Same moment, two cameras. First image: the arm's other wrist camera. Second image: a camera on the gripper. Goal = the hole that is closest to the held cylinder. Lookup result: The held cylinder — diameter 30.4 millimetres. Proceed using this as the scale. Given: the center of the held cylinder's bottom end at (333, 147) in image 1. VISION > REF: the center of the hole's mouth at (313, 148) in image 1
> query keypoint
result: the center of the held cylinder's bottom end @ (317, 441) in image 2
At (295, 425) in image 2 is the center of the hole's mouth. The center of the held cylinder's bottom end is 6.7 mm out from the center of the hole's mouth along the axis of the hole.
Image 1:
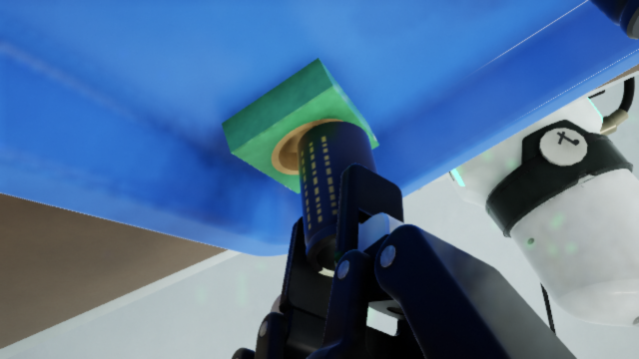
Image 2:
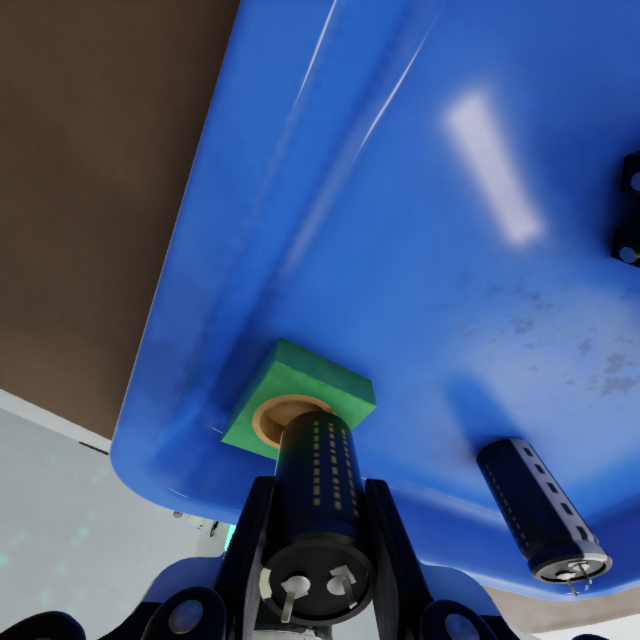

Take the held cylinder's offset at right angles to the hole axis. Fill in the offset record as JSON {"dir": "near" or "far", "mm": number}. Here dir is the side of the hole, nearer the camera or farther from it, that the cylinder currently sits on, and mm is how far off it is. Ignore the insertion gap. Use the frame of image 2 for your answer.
{"dir": "far", "mm": 1.5}
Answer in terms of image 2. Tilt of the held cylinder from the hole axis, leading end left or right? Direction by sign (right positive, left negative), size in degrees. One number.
0
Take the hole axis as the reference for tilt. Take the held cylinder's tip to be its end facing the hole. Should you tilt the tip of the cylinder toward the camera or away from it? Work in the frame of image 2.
toward
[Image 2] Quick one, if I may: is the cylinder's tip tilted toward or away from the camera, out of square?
Away
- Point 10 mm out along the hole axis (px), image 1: (321, 167)
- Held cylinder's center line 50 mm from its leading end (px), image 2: (318, 575)
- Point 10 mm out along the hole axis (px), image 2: (294, 446)
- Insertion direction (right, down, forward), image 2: [-0.01, -0.52, 0.85]
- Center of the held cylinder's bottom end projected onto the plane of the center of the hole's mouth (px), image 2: (317, 428)
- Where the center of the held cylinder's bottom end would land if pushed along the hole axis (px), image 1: (327, 134)
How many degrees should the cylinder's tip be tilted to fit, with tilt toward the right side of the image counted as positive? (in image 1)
-12°
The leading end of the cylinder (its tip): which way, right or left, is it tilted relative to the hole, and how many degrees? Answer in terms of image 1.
Right, 12°
